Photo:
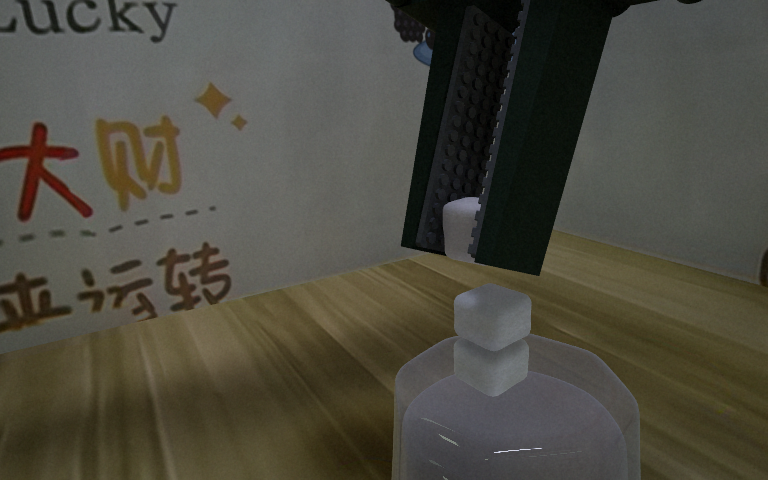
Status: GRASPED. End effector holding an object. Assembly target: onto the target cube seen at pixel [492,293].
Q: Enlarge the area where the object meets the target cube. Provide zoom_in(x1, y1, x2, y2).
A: zoom_in(400, 160, 580, 340)
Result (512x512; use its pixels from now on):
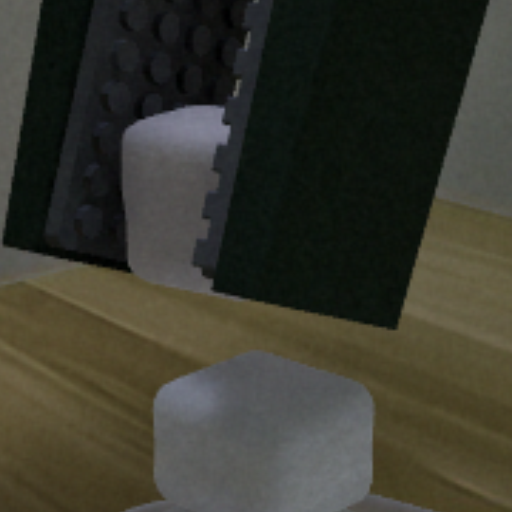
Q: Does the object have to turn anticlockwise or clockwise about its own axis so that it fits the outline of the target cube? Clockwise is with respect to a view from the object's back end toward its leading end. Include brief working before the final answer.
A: Across its leading end, its midline runs from [161, 267] to [291, 293]
Matched to the target cube, that would run from [167, 265] to [284, 296]
So it's rolled about 7° anticlockwise
Answer: clockwise
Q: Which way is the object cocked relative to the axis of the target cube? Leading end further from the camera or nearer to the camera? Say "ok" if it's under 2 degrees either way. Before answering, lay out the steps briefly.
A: Leading end at [223, 280]
10 mm back along its center line: [219, 181]
If it were straight, that would be at [222, 181]
The difference has a component of 0.0 px further from the camera
At about 2.68 px/mm, that's 0.0 / 2.68 = 0.0 mm
Its back end leans asin(0.0 / 10) = 0° that way
Answer: ok
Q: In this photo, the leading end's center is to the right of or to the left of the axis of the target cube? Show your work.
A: Leading end at [223, 280], target cube at [261, 380]
Gap along the axis ≈ 8.3 mm
Pushed straight on, it lands at [224, 359]
Its miss has a component of 36.6 px to the left
Scale that way ≈ 10.46 px/mm
Offset = 36.6 / 10.46 = 3.5 mm
Answer: left
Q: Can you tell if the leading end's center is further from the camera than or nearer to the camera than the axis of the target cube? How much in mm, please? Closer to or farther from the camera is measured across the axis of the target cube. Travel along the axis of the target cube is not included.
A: further, 5.3 mm
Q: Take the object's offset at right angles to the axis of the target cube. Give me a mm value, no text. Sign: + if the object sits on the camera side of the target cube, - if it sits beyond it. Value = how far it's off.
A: -5.3
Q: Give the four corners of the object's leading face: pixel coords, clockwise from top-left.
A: [121, 284], [198, 251], [327, 276], [252, 312]
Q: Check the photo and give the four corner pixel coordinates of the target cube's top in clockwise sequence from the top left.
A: [149, 381], [257, 340], [376, 379], [266, 426]
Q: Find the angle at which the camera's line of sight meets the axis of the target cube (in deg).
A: 68 degrees
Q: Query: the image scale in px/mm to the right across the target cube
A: 10.7
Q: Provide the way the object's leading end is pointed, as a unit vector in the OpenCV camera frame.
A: [0.09, 0.96, 0.27]
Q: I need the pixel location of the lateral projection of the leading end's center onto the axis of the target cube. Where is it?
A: [261, 298]
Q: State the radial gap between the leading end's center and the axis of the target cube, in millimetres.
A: 6.4 mm
